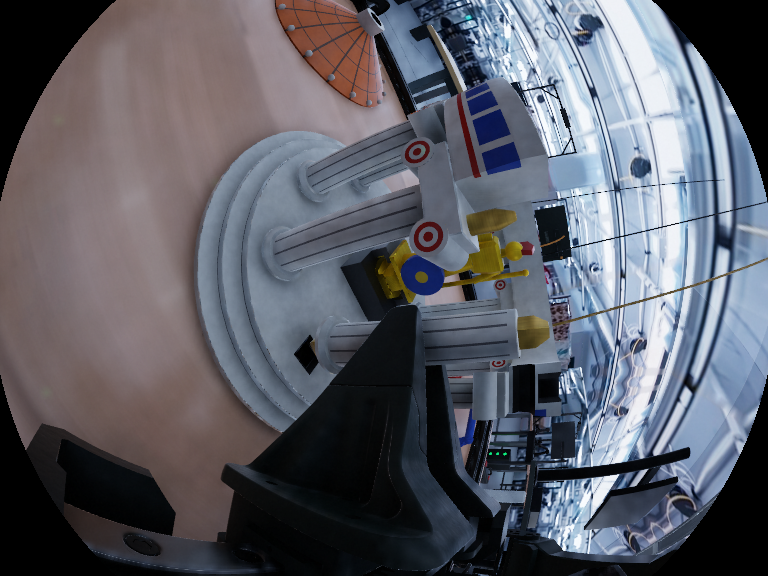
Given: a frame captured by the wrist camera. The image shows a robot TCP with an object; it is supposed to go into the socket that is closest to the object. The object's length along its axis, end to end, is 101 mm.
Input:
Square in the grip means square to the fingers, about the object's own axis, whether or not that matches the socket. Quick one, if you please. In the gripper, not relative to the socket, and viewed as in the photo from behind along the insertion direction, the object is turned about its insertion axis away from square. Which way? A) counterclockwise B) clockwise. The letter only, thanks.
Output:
B
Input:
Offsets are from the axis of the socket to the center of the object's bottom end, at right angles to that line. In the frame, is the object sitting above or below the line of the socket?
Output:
Above
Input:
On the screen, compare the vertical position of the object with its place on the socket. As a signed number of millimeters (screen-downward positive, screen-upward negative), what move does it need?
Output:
+4.8 mm
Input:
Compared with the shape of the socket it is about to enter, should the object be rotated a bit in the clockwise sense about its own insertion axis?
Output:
No
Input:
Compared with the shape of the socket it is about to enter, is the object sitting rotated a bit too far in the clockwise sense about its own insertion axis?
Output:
Yes
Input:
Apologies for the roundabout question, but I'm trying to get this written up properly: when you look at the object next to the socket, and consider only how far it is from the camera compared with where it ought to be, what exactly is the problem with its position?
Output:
It's too close to the camera
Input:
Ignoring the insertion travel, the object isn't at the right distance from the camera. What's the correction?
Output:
Move it farther from the camera.
